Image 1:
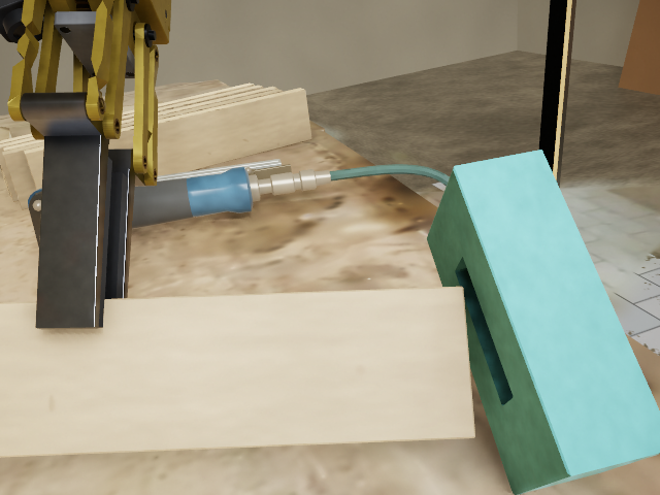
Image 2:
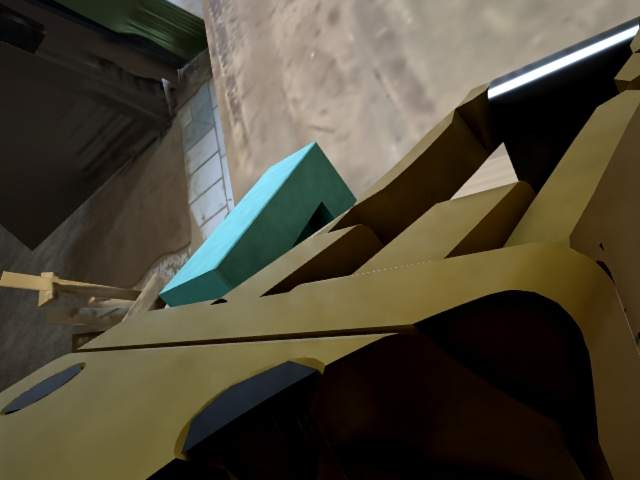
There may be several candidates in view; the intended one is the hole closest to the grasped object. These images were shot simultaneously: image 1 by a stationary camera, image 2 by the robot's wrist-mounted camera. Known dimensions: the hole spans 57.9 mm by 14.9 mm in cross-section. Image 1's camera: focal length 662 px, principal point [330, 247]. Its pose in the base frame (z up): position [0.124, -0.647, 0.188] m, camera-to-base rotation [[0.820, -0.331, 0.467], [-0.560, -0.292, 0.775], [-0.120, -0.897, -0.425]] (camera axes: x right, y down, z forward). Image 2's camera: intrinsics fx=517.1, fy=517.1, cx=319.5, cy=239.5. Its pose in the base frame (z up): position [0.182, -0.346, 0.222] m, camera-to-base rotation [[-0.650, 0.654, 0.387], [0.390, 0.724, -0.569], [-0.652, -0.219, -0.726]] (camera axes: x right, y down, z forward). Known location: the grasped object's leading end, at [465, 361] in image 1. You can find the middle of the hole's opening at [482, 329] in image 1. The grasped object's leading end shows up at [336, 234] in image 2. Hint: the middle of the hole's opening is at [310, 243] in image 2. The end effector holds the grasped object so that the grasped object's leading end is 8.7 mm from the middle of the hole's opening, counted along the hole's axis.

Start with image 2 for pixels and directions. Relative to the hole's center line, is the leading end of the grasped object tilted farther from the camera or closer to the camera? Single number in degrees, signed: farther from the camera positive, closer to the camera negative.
10
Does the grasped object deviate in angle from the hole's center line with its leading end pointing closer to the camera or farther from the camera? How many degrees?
Farther, 10 degrees
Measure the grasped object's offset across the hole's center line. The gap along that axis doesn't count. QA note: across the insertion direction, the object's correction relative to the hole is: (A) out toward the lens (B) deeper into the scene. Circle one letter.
A
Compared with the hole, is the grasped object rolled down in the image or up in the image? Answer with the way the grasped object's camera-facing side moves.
Up
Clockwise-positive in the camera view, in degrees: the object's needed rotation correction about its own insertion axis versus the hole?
-13°
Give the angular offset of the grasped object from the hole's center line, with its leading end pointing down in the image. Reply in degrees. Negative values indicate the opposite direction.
-6
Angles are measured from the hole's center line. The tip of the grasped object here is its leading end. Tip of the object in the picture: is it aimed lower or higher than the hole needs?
higher
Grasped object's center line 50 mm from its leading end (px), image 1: [337, 366]
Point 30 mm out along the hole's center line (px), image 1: [408, 346]
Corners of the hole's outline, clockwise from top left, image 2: [321, 201], [337, 222], [298, 292], [278, 268]
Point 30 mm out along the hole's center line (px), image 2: [359, 221]
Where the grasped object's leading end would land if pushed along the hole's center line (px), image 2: [323, 240]
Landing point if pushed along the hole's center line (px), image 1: [486, 356]
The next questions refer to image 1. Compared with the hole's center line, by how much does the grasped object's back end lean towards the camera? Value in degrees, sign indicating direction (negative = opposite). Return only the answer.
-5
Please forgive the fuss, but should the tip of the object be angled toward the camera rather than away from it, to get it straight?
No
